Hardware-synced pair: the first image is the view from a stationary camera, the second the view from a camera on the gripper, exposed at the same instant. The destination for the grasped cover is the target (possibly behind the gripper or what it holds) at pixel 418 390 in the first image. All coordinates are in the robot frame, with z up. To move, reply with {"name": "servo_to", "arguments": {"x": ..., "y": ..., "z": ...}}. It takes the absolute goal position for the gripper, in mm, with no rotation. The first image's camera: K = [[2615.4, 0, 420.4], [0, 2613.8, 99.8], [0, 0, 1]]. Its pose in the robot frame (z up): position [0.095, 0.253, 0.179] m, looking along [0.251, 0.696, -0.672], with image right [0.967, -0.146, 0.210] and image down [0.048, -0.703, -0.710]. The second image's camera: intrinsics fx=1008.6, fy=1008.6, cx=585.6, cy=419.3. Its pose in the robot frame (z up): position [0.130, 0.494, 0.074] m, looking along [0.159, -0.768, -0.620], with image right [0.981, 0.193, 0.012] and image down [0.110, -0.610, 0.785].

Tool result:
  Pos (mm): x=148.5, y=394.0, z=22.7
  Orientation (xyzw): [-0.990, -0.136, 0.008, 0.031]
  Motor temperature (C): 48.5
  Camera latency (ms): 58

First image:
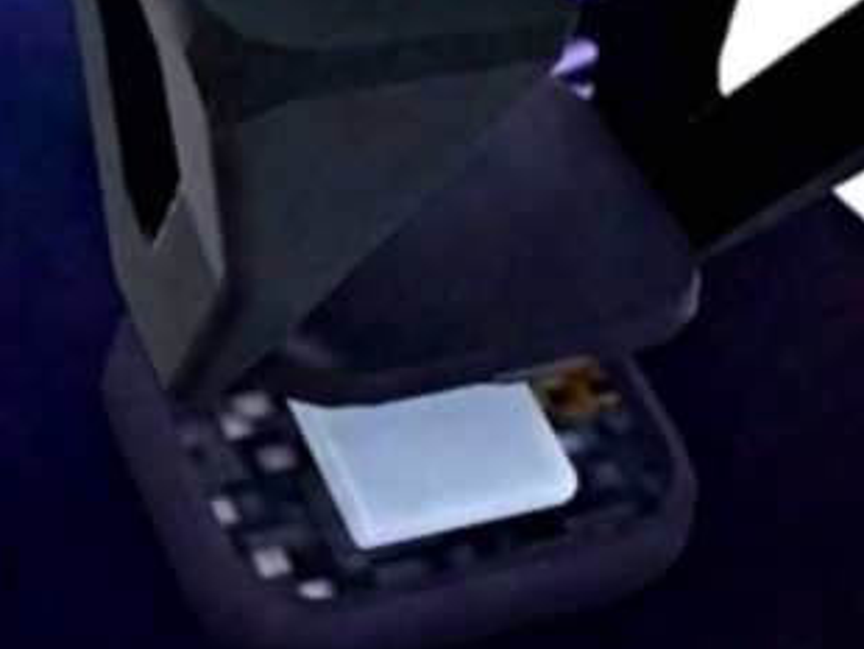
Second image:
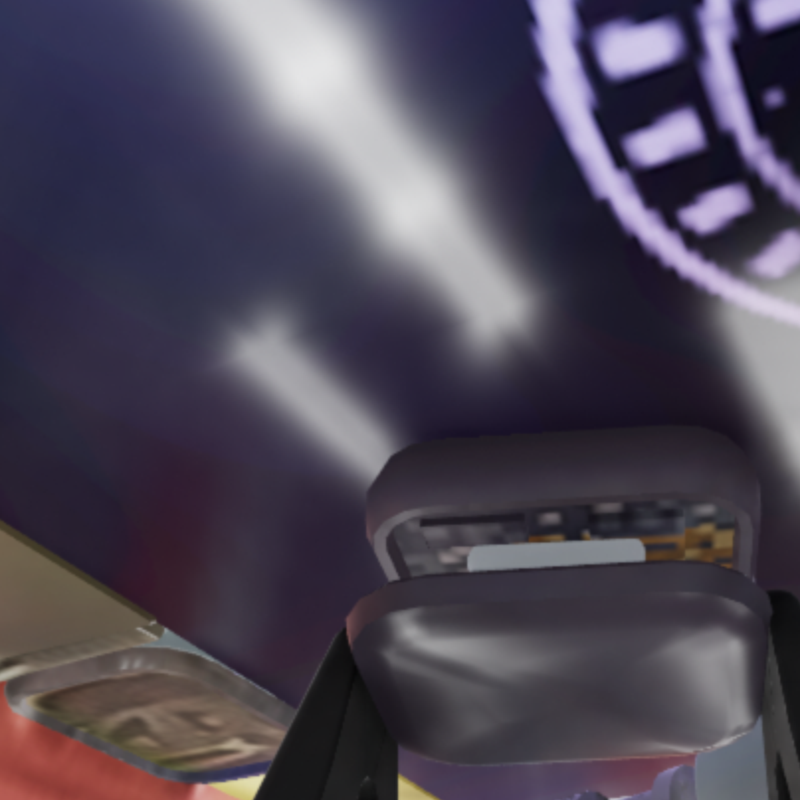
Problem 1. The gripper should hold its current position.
{"name": "servo_to", "arguments": {"x": 148.5, "y": 394.0, "z": 22.7}}
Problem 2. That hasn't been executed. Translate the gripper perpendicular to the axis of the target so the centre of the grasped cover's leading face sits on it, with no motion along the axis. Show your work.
Now at x=148.5, y=394.0, z=22.7
Move by x=1.3, y=-8.6, z=0.0
x: 148.5 + 1.3 = 149.8
y: 394.0 - 8.6 = 385.4
z: 22.7 + 0.0 = 22.7
Answer: {"name": "servo_to", "arguments": {"x": 149.8, "y": 385.4, "z": 22.7}}
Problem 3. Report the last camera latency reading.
58 ms
